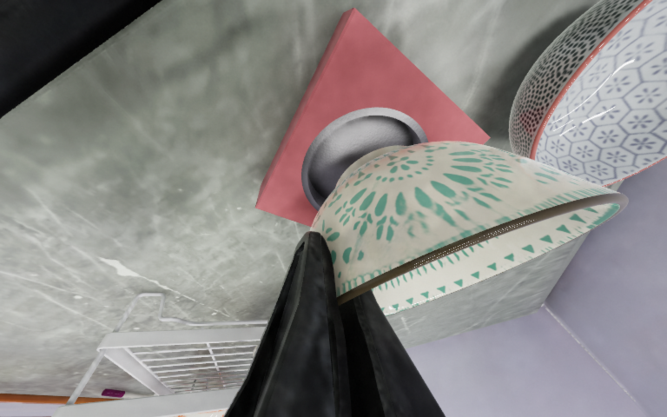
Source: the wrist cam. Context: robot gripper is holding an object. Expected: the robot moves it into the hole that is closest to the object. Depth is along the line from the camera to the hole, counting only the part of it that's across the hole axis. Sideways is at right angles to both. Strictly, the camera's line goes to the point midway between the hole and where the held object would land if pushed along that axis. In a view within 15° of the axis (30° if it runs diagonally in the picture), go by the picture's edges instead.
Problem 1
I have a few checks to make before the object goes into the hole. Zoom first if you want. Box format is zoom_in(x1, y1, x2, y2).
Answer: zoom_in(160, 50, 470, 360)
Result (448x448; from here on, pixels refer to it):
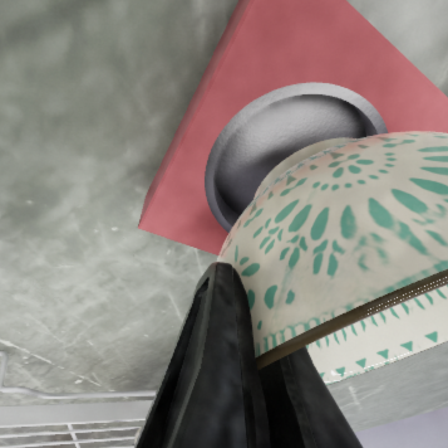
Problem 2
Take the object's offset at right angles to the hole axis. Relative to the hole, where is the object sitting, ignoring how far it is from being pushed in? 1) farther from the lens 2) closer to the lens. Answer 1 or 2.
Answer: 2
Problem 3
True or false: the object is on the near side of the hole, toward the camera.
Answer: True
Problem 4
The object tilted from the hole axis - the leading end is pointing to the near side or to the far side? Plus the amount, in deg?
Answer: Near side, 17°
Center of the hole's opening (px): (298, 183)
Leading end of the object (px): (314, 192)
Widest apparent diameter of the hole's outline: 176 px
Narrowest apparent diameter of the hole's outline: 142 px
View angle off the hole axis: 35°
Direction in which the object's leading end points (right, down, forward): [-0.28, -0.79, 0.55]
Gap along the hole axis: 21 mm
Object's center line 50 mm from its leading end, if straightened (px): (366, 290)
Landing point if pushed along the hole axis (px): (301, 167)
